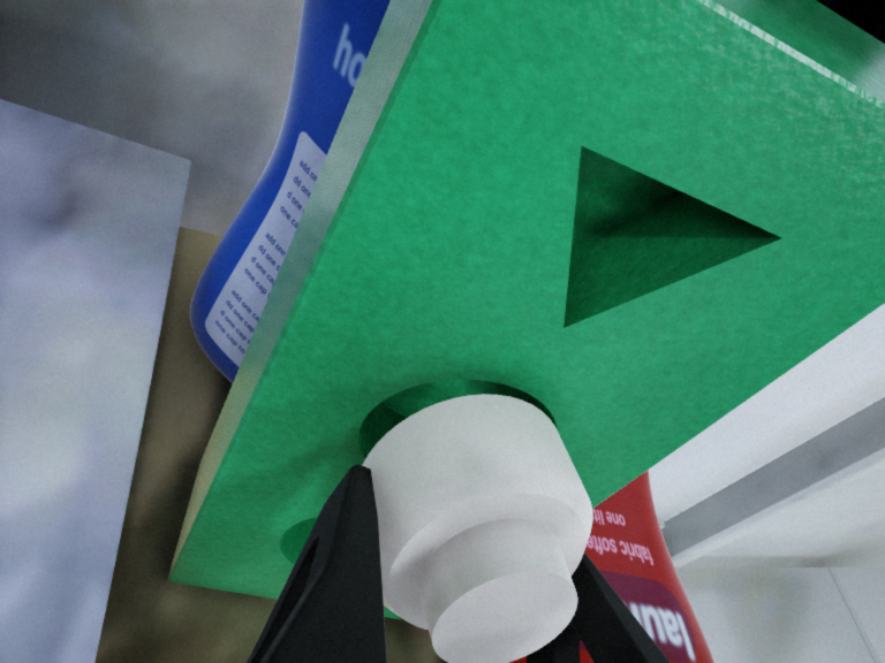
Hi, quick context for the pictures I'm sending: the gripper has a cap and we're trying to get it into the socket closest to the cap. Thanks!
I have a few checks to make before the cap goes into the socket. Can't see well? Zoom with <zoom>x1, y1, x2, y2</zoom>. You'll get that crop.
<zoom>160, 163, 660, 663</zoom>
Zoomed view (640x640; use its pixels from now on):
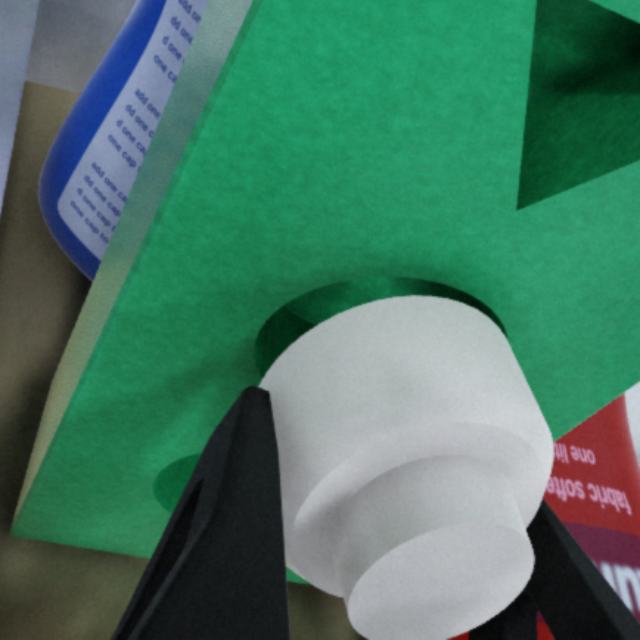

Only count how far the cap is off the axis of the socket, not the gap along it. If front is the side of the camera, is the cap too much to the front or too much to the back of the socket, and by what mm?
Too much to the front, 6.5 mm.

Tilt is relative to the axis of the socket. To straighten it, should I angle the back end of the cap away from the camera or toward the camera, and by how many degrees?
Away from the camera, 13 degrees

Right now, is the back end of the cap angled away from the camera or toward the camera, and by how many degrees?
Toward the camera, 13 degrees

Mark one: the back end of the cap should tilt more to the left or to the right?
left

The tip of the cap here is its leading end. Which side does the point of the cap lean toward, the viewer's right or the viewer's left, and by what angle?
The viewer's left, 13°

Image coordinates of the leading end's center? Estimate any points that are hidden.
(384, 405)

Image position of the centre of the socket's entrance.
(380, 356)

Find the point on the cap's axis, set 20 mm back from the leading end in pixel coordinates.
(415, 505)

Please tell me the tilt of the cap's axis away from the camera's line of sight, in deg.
49°

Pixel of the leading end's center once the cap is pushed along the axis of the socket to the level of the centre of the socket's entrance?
(383, 336)

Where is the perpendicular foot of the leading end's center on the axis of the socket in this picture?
(380, 424)

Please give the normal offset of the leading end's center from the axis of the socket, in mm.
6.6 mm
